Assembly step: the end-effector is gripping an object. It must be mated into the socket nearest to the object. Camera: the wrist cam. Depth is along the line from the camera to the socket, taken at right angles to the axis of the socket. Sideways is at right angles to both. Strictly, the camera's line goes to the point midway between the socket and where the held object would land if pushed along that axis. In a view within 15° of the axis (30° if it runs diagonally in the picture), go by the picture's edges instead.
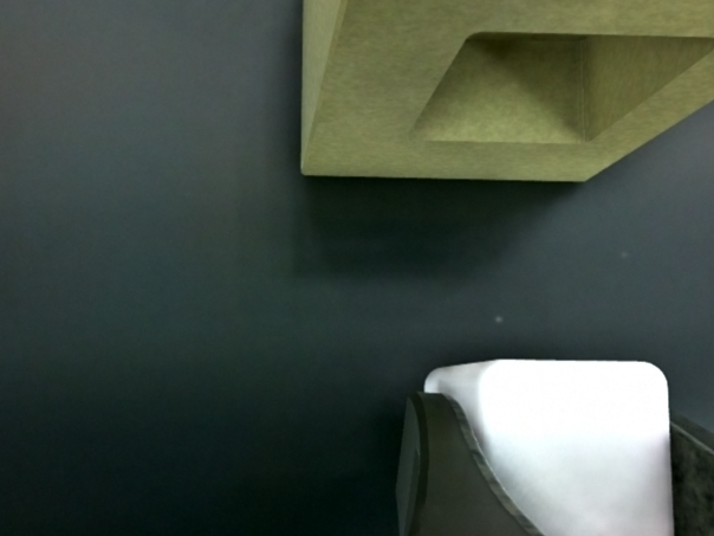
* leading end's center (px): [529, 365]
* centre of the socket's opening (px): [538, 97]
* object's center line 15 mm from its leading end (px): [532, 461]
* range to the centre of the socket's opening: 10.5 cm
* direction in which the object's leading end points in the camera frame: [0.01, -0.99, 0.10]
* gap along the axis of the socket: 34.3 mm
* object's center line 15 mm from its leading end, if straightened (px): [531, 461]

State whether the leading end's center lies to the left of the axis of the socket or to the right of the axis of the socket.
left

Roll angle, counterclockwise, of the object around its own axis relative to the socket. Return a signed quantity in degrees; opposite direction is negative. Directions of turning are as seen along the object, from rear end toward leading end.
-1

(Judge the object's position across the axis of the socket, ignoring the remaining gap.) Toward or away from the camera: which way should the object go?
Toward the camera

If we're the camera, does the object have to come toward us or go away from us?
toward us

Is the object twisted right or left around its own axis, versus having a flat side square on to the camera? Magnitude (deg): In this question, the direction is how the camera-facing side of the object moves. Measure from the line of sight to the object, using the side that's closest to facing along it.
22° right

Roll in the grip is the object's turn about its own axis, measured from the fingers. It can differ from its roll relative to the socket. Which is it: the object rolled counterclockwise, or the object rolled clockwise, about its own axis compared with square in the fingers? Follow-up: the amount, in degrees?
1° clockwise
